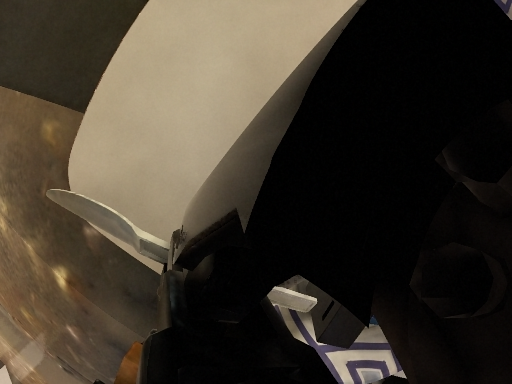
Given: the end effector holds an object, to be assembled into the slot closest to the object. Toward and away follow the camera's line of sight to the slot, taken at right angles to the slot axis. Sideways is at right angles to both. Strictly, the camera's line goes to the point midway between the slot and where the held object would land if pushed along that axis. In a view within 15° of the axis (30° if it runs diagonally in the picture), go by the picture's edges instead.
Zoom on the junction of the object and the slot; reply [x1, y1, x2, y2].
[260, 250, 370, 360]
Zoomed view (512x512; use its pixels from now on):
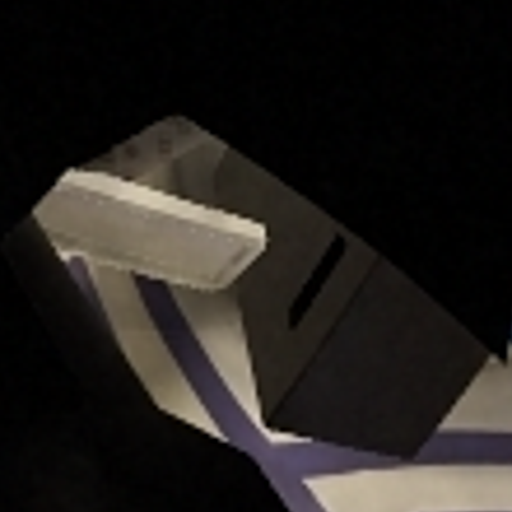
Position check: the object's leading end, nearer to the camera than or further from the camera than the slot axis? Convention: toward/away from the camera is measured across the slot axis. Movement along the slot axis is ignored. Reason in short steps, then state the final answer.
Leading end at (245, 260), slot at (316, 281)
Gap along the axis ≈ 10.9 mm
Pushed straight in, it lands at (347, 289)
Its miss has a component of 31.6 px nearer to the camera
Scale that way ≈ 4.39 px/mm
Offset = 31.6 / 4.39 = 7.2 mm
Answer: Nearer
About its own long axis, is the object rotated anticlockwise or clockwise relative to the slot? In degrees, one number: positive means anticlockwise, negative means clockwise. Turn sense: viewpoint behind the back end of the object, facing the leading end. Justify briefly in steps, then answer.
Across its leading end, its midline runs from (244, 269) to (246, 250)
Matched to the slot, that would run from (247, 266) to (244, 253)
So it's rolled about 23° clockwise
Answer: -23
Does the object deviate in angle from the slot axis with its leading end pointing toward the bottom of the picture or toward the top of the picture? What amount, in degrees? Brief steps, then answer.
Leading end at (245, 260)
10 mm back along its center line: (145, 230)
If it were straight, that would be at (146, 229)
The difference has a component of 0.9 px toward the bottom of the picture
At about 11.04 px/mm, that's 0.9 / 11.04 = 0.1 mm
Its back end leans asin(0.1 / 10) = 1° that way, so its leading end points toward the top of the picture
Answer: 1 degree up
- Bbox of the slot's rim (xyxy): [289, 233, 346, 330]
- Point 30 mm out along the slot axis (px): (36, 194)
